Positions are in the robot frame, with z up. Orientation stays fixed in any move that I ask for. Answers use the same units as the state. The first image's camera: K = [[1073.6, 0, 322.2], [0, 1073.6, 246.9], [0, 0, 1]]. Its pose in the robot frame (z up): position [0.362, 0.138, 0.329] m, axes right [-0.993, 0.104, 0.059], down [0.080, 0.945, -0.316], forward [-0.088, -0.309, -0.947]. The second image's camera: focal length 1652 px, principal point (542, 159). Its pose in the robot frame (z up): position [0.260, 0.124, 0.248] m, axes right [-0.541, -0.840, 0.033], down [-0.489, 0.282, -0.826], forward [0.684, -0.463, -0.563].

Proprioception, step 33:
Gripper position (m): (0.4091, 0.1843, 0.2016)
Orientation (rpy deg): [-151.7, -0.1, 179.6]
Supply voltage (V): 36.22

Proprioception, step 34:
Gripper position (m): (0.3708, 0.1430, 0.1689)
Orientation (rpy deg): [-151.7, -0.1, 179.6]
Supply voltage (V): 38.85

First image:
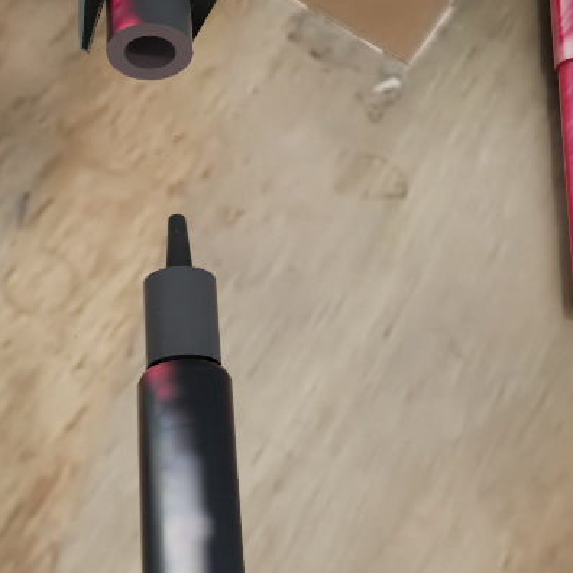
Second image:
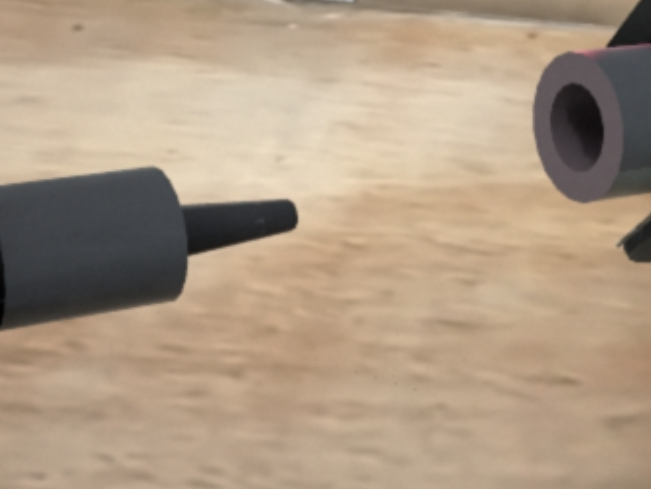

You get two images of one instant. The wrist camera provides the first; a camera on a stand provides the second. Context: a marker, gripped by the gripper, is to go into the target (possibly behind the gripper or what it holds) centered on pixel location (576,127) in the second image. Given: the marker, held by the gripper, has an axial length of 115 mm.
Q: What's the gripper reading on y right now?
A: 0.1430

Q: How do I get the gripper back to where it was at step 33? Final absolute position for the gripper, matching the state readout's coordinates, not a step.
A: (0.4091, 0.1843, 0.2016)

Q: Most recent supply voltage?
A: 38.85 V

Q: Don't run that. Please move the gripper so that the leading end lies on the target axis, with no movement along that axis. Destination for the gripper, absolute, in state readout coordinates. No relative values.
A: (0.3737, 0.1423, 0.1724)
